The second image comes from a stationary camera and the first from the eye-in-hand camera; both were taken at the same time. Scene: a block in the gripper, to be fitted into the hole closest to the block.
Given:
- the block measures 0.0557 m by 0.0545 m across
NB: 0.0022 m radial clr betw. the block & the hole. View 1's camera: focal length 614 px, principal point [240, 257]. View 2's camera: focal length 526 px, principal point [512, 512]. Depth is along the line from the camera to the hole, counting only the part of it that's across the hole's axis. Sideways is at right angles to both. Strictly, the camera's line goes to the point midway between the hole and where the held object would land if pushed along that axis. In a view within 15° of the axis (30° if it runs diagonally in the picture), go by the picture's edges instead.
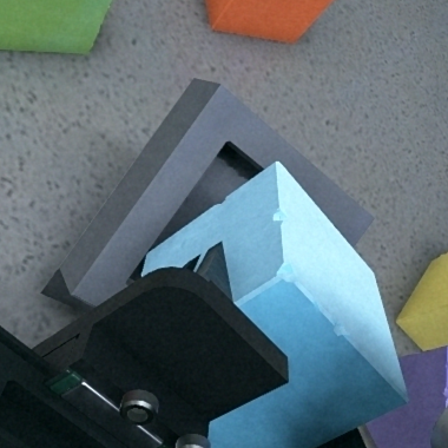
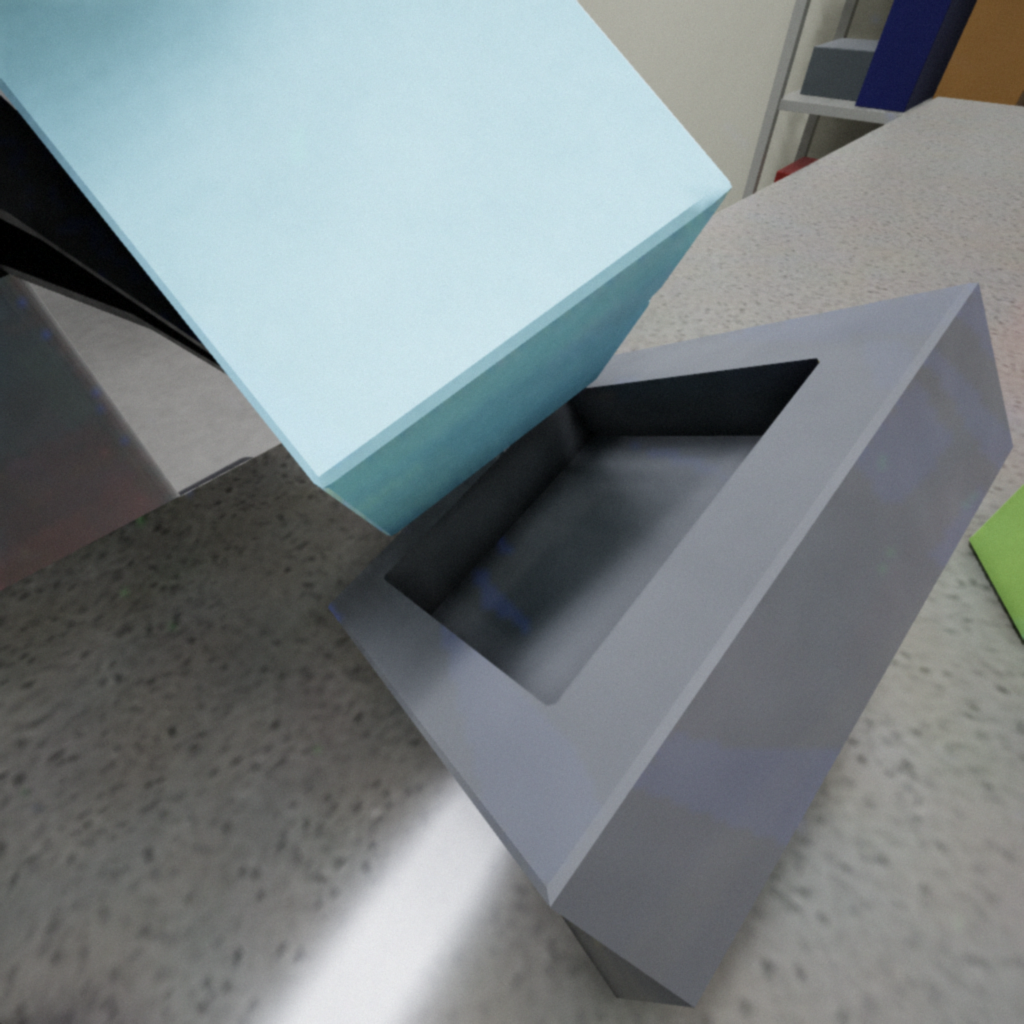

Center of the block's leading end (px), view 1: [260, 263]
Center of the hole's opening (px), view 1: [237, 254]
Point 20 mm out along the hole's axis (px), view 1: [261, 274]
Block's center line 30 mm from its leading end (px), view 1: [262, 321]
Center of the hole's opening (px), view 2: [559, 489]
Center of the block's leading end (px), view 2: [514, 411]
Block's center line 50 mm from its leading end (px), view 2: [310, 161]
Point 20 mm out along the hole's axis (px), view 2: [490, 395]
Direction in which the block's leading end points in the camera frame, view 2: [0.63, 0.78, -0.03]
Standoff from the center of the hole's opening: 16.3 mm
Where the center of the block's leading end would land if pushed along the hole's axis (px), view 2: [570, 489]
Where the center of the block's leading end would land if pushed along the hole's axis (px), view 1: [241, 248]
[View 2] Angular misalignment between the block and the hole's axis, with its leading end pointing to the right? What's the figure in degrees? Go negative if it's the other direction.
3
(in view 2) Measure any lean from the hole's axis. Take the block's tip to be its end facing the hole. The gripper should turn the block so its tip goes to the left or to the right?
So the tip goes to the left.
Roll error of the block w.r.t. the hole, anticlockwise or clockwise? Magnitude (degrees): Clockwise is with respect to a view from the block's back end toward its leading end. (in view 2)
Clockwise, 9°
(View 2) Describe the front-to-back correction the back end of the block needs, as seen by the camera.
Leaning toward the camera
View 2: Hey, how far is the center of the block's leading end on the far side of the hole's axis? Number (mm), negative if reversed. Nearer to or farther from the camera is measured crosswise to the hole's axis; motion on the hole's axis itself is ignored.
-2.3
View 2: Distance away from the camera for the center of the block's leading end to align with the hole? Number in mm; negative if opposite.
2.3
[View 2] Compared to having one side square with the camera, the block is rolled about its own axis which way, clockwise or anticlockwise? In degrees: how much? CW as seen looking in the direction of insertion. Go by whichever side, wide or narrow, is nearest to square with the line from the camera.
Anticlockwise, 17°
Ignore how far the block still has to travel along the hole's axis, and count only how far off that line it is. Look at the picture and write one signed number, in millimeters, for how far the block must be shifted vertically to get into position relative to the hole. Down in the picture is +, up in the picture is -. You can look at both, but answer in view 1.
+2.7 mm
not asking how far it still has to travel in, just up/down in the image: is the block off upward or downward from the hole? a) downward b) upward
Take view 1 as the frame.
b
